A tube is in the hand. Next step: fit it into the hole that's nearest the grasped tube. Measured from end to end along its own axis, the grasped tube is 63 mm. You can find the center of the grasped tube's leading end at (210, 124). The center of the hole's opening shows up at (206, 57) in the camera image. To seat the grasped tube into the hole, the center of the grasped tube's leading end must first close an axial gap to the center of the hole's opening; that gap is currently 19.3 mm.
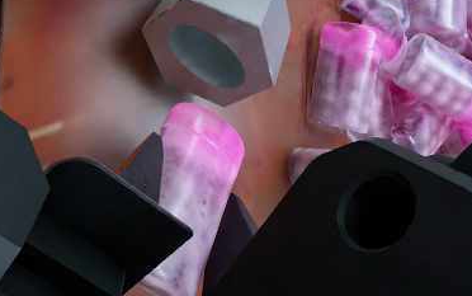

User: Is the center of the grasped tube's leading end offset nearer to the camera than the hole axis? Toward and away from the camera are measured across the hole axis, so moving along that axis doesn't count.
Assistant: no
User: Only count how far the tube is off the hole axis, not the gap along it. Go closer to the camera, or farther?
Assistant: Closer.
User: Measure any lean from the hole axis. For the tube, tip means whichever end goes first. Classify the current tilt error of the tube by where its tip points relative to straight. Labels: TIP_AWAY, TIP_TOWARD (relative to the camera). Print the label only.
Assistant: TIP_TOWARD
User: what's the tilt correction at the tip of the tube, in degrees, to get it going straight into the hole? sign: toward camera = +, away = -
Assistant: -3°
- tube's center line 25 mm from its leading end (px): (189, 176)
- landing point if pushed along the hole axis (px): (224, 92)
